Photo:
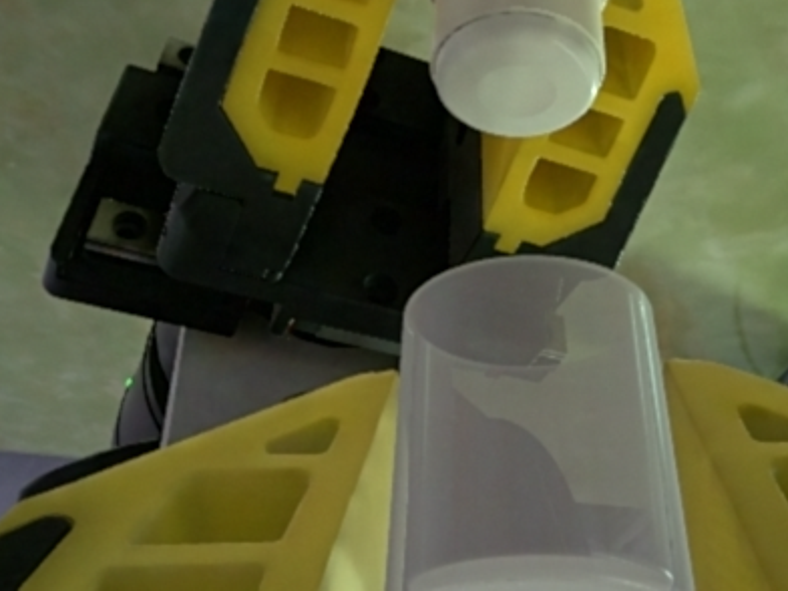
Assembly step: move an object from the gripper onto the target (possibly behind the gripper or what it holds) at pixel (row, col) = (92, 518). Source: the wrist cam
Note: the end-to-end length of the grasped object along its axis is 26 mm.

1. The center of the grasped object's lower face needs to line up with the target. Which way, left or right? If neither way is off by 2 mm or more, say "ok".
ok
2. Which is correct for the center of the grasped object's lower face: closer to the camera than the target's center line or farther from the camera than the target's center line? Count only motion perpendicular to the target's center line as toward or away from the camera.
Farther
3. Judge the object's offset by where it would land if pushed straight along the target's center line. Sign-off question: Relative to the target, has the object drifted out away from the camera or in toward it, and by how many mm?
Out away from the camera, 1.7 mm
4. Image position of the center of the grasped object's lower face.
(527, 317)
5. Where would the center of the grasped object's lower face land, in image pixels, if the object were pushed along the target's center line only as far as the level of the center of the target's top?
(522, 101)
